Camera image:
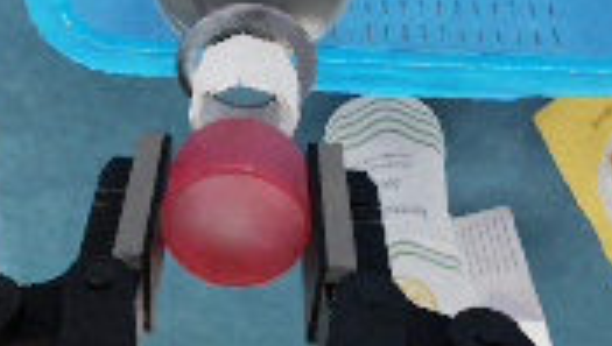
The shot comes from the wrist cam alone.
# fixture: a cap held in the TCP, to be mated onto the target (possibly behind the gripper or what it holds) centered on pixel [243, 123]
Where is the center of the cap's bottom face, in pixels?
[238, 178]
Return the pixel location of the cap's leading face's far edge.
[235, 234]
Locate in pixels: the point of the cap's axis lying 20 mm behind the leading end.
[234, 228]
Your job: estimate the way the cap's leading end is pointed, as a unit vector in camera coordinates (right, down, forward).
[0.10, -0.47, 0.88]
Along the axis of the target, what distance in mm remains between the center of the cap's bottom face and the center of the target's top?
10 mm
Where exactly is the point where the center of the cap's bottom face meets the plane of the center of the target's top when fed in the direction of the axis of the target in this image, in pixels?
[240, 148]
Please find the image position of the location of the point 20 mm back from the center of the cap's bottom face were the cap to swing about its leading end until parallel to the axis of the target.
[234, 245]
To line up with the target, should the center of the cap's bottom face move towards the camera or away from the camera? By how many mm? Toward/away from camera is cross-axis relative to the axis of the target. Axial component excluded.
towards, 7 mm
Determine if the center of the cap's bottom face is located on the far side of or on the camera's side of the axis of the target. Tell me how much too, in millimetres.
far side, 7 mm
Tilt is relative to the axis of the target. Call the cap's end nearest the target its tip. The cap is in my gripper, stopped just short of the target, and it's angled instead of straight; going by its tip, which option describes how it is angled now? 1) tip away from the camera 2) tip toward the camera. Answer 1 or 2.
1
